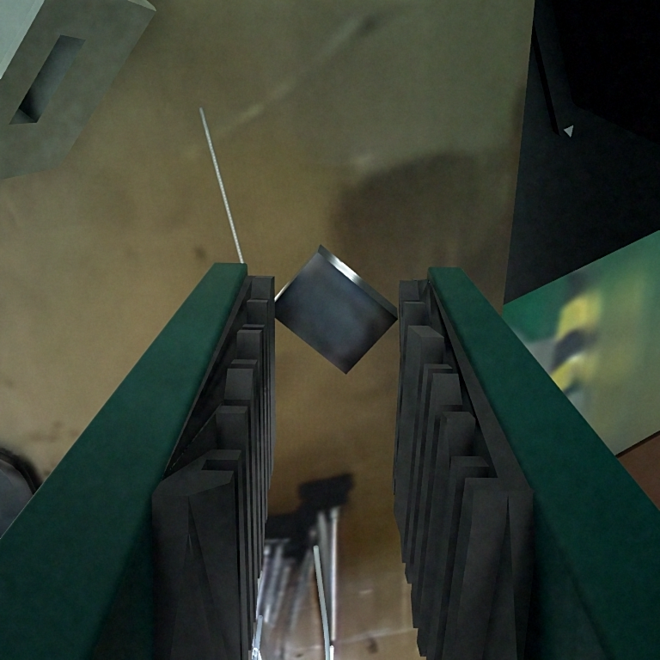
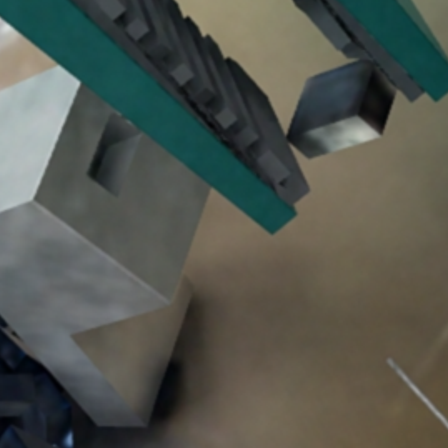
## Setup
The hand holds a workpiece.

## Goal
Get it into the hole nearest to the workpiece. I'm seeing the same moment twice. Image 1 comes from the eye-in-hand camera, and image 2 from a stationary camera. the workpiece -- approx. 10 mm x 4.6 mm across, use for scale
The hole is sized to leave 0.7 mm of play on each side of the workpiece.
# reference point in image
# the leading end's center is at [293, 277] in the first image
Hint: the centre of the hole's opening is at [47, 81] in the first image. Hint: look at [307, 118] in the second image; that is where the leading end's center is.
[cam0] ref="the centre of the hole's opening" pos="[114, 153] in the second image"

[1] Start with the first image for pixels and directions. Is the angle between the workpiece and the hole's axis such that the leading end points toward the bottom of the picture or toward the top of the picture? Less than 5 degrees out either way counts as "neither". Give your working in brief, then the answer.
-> Leading end at [293, 277]
10 mm back along its center line: [354, 326]
If it were straight, that would be at [354, 326]
The difference has a component of 0.8 px toward the bottom of the picture
At about 7.76 px/mm, that's 0.8 / 7.76 = 0.1 mm
Its tail end leans asin(0.1 / 10) = 1° that way, so its leading end points toward the top of the picture
=> neither

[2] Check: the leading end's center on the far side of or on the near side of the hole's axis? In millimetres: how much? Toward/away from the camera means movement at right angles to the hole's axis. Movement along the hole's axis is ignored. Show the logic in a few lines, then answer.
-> The first image: leading end at [293, 277], hole at [47, 81]
The second image: leading end at [307, 118], hole at [114, 153]
Let g be the gap along the axis, d the offset away from the first image's camera, and s the offset downward in the first image
s ≈ 0.0 mm
In the first image it looks 34.4 mm out along the axis: 0.93 g + 0.37 d = 34.4
In the second image it looks 4.6 mm across the axis (down is positive): 0.92 d + 0.39 s = 4.6
Solving: g = 35.0 mm, d = 5.0 mm
=> 5.0 mm to the far side
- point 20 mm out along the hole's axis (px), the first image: [193, 198]
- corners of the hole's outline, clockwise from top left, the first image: [60, 34], [86, 39], [36, 122], [8, 124]
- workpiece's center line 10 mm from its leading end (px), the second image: [363, 100]
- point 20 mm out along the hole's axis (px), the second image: [208, 117]
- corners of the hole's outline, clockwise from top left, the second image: [111, 109], [142, 133], [117, 198], [86, 174]
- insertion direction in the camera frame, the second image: [-0.65, 0.25, 0.72]
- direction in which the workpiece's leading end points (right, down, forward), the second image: [-0.66, 0.23, 0.72]
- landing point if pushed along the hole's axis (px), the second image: [136, 180]
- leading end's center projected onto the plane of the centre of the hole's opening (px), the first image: [62, 92]
